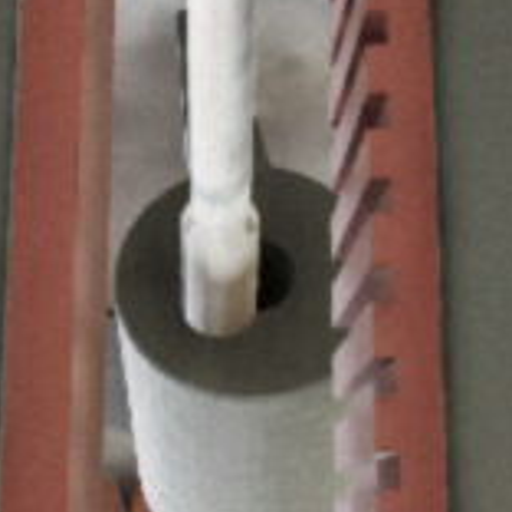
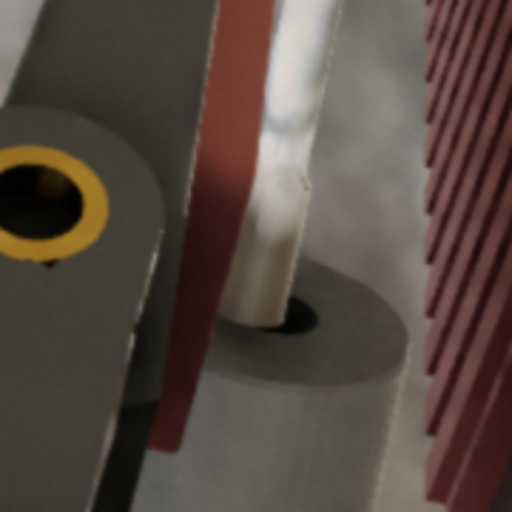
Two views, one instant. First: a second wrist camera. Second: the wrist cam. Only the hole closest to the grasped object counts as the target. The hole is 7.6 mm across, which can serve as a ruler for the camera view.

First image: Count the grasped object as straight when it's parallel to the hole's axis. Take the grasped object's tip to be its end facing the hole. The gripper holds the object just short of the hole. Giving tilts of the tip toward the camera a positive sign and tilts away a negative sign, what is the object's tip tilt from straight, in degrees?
+7°

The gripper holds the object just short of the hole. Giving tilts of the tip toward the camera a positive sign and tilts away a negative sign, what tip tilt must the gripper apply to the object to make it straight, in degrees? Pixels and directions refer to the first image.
-7°

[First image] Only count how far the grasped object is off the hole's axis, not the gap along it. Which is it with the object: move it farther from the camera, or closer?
Move it farther from the camera, 4.3 mm.

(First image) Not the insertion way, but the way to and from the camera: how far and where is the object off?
4.3 mm too close to the camera

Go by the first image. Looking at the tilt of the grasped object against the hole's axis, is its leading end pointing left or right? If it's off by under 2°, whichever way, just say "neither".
neither
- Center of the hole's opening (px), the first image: (249, 274)
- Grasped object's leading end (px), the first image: (219, 308)
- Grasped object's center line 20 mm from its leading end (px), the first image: (221, 136)
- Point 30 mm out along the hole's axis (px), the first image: (249, 39)
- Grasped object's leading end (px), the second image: (246, 312)
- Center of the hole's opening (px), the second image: (273, 311)
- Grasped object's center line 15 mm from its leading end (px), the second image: (285, 131)
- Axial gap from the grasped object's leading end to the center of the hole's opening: 0.0016 m
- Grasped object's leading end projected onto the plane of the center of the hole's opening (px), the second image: (243, 331)
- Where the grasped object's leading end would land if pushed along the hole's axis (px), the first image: (219, 318)
